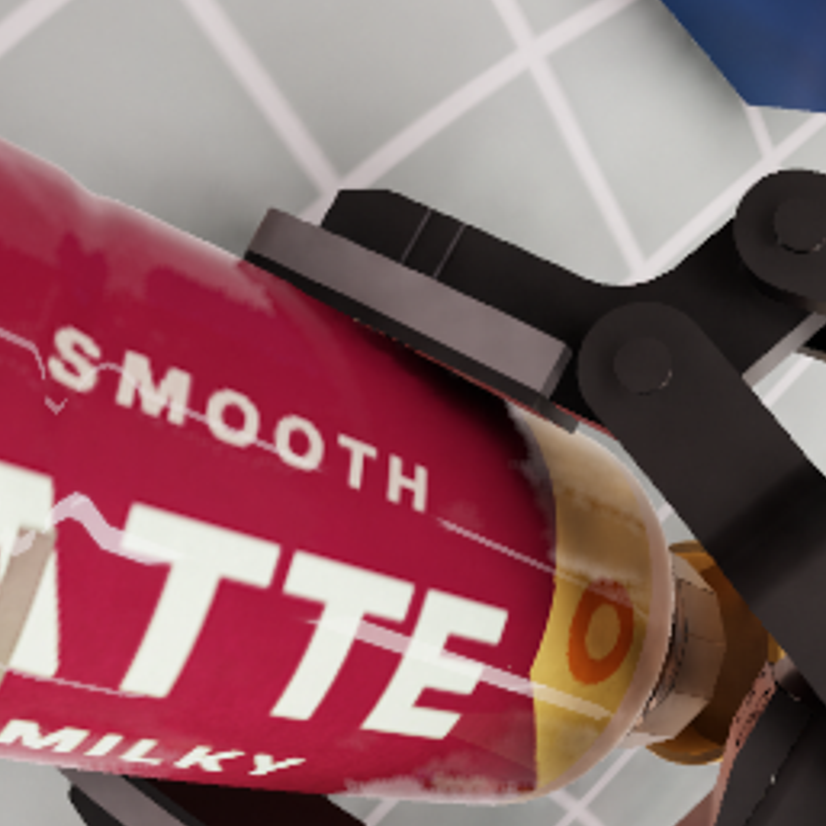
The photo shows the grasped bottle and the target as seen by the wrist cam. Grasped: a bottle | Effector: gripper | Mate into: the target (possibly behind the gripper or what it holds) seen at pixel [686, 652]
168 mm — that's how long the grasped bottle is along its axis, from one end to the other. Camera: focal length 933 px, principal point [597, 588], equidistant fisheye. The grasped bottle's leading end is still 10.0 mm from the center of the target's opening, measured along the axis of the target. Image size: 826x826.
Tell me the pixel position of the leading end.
[636, 648]
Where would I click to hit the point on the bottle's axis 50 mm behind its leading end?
[436, 592]
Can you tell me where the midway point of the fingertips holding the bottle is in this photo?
[194, 502]
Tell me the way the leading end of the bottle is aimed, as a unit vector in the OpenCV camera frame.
[0.56, 0.20, 0.80]
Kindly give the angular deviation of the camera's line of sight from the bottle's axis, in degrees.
33 degrees
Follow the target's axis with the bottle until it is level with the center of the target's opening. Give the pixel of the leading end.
[673, 648]
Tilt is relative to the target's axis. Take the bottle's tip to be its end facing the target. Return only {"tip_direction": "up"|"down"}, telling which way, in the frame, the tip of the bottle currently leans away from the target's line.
{"tip_direction": "down"}
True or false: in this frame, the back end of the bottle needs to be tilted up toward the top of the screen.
False
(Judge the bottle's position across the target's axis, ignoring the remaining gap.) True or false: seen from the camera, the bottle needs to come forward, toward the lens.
True
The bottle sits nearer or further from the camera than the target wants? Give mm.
Further, 3.0 mm.
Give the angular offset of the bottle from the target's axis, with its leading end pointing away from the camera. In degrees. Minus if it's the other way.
11
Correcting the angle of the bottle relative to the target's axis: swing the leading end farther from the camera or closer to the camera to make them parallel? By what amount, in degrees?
Closer, 11 degrees
